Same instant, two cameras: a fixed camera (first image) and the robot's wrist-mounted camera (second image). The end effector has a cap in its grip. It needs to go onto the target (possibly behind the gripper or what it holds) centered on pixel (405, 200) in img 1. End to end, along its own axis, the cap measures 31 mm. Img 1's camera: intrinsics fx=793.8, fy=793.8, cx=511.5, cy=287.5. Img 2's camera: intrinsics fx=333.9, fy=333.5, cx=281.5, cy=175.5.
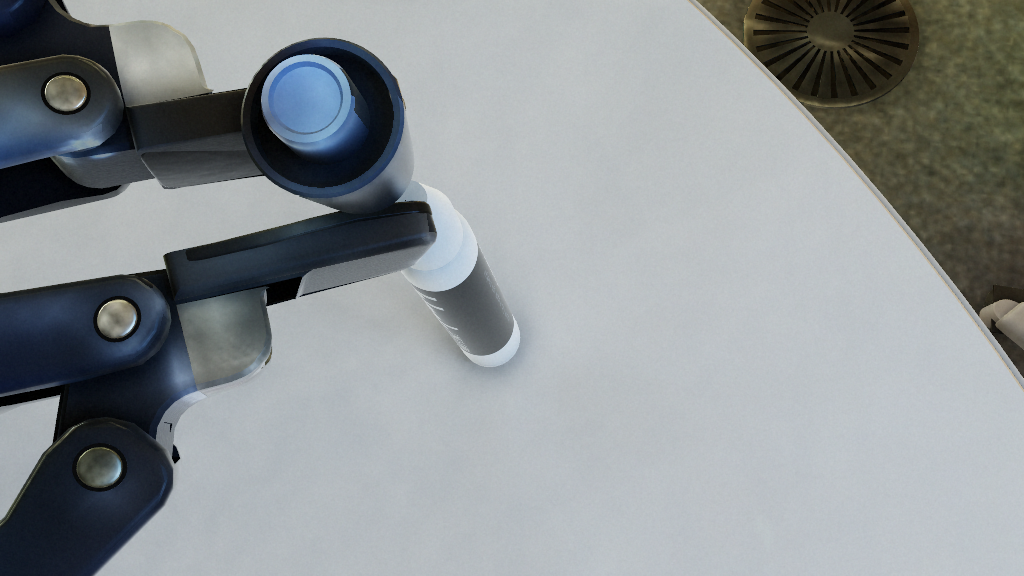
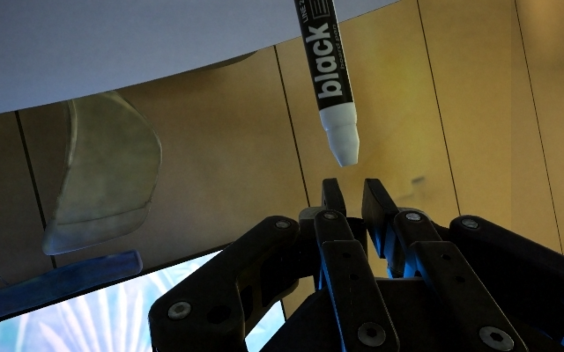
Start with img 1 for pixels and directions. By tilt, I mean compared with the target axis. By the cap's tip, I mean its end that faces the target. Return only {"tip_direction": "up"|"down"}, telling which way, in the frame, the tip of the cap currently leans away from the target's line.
{"tip_direction": "up"}
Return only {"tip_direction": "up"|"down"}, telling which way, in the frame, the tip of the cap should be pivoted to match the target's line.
{"tip_direction": "down"}
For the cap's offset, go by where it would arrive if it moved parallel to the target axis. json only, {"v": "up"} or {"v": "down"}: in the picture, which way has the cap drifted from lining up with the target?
{"v": "down"}
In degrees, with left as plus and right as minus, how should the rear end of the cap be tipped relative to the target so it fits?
+6°
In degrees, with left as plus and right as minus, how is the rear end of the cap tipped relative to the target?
-6°
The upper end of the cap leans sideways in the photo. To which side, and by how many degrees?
Right, 6°
